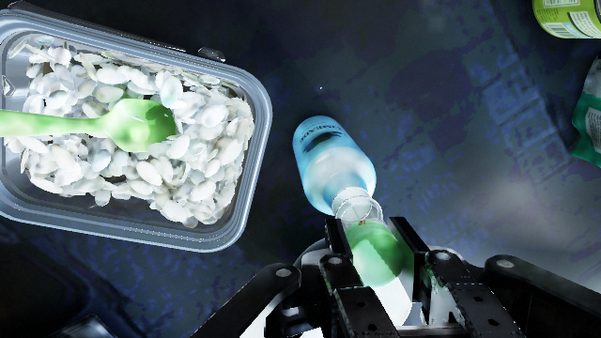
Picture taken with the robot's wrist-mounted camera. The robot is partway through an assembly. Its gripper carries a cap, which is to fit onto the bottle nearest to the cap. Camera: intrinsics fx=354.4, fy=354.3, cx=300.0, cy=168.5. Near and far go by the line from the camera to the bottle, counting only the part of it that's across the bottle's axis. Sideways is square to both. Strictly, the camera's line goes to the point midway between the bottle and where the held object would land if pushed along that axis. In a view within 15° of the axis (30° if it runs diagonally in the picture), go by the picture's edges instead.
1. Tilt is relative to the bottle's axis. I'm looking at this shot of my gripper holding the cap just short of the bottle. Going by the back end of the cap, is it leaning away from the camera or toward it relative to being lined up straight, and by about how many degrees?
Toward the camera, 13°

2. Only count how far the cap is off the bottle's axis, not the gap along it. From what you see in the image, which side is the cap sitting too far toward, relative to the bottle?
The left

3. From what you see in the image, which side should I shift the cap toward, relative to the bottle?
The right
